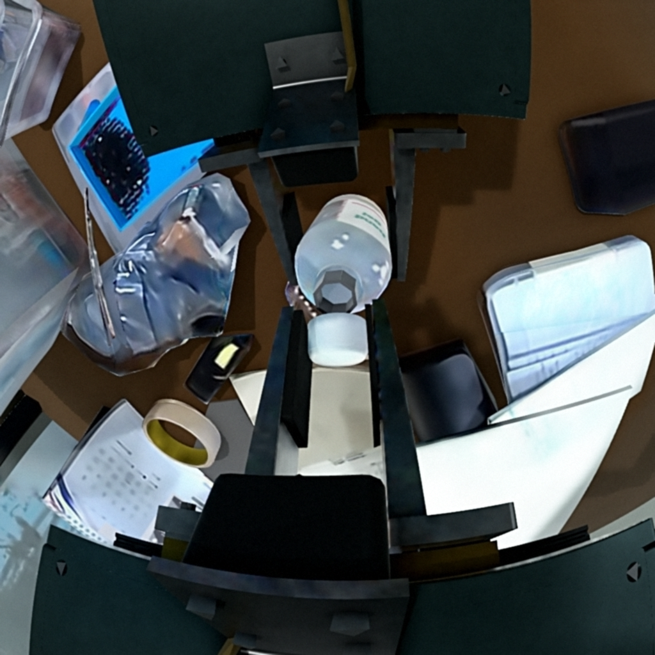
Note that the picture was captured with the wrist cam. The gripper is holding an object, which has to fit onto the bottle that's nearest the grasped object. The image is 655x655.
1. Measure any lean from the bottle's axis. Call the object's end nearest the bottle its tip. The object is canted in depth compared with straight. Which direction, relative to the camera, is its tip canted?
Toward the camera

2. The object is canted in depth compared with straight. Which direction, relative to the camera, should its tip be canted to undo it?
Away from the camera

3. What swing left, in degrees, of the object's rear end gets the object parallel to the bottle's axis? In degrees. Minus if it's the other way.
12

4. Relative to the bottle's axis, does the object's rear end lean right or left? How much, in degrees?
12° right

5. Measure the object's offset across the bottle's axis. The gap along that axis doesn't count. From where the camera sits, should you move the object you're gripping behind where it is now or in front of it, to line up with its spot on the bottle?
In front

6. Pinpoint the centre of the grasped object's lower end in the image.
[337, 325]

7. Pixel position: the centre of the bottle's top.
[335, 299]

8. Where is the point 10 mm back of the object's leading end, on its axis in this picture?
[338, 351]

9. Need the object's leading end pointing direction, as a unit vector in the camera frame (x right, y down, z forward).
[-0.01, -0.92, 0.40]

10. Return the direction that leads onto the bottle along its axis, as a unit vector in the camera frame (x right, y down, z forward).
[0.12, -0.54, 0.83]

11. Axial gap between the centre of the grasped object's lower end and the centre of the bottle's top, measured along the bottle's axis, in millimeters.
6.9 mm

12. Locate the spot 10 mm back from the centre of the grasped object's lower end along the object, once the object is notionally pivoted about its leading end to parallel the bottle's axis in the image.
[334, 341]

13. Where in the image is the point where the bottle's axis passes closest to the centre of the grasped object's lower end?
[333, 308]

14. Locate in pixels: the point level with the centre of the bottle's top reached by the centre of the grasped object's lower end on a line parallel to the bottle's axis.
[339, 316]
